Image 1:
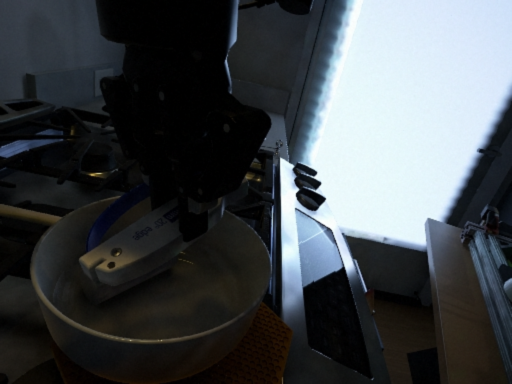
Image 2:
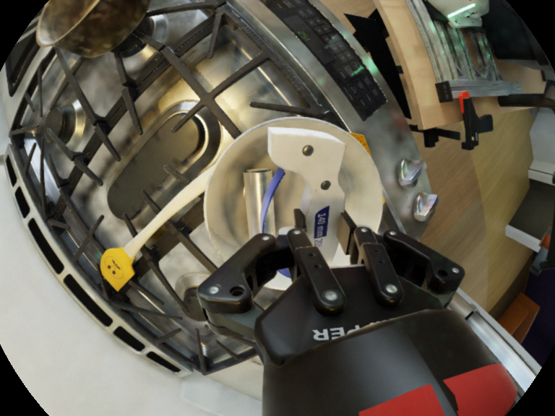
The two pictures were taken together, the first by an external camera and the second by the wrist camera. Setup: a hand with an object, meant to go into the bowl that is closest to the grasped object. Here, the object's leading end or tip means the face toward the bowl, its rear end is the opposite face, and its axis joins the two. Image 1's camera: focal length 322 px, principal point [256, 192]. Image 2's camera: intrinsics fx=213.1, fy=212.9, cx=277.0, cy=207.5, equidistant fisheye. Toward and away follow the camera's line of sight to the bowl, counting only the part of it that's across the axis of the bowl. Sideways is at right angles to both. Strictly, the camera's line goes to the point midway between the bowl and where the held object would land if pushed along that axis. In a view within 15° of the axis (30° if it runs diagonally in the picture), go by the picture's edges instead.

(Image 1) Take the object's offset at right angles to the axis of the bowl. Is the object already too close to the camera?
No

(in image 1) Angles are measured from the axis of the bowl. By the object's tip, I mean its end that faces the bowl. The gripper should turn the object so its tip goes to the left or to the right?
So the tip goes to the left.

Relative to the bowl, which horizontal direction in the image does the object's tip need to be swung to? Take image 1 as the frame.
Left

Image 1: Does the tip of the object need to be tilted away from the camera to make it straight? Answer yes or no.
no

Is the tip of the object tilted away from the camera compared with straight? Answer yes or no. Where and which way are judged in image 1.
yes

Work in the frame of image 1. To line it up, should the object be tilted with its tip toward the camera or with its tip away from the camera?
Tilt it 15° with its tip toward the camera.

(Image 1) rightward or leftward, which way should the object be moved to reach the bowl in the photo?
leftward

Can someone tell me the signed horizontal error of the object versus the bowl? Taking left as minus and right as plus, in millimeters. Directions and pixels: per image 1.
+3 mm
